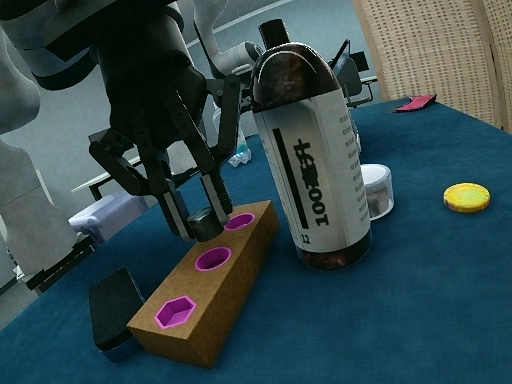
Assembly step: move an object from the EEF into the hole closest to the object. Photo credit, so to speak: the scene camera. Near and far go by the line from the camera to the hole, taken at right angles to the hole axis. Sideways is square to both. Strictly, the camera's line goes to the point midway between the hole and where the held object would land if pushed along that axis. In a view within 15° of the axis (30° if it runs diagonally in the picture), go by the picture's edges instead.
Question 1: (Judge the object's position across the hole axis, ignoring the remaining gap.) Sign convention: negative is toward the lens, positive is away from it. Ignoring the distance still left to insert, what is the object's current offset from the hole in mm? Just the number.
-4.4
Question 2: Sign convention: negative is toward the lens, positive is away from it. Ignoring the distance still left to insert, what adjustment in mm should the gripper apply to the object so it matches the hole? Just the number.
4.4
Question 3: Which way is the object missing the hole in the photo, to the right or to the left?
It's missing it to the right.
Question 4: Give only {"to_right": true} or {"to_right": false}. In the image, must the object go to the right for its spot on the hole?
{"to_right": false}
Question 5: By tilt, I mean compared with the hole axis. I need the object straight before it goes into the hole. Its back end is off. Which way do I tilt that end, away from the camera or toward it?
Toward the camera.
